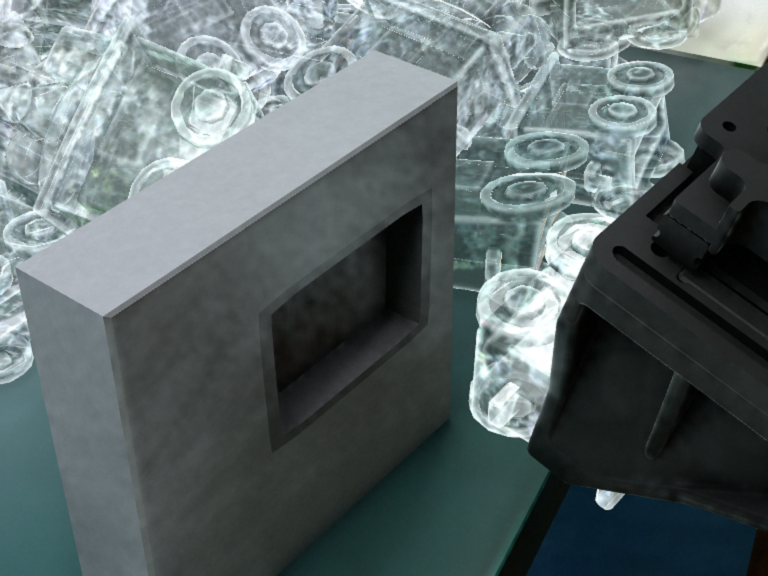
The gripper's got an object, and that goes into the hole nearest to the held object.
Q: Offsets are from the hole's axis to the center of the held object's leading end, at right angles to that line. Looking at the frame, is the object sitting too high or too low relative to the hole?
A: Too high
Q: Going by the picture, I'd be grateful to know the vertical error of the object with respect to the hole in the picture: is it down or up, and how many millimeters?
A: Up, 19.3 mm
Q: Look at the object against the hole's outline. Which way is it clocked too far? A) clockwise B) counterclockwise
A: B
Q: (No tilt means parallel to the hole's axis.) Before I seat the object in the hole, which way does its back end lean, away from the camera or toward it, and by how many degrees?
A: Away from the camera, by 3 degrees.
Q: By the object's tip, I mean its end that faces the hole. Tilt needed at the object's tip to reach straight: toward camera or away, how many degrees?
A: Away, 3°
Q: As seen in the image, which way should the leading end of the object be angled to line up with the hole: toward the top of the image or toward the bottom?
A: bottom
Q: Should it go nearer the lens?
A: Yes
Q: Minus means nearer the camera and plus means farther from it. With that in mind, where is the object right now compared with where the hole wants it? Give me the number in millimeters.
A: +23.2 mm
